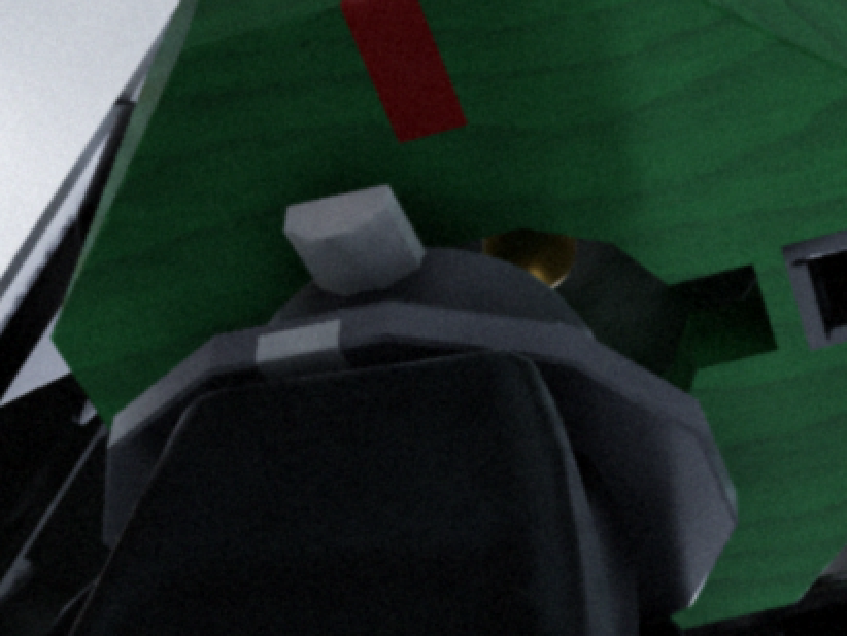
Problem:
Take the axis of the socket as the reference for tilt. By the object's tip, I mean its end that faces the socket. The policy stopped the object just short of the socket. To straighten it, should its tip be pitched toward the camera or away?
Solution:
Its tip should be pitched away from the camera.

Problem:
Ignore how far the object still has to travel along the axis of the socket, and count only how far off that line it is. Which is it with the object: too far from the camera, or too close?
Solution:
Too close to the camera, 6.0 mm.

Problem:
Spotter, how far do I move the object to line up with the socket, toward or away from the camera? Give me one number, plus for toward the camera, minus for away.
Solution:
-6.0 mm

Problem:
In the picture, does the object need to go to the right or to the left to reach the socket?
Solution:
It needs to go to the right.
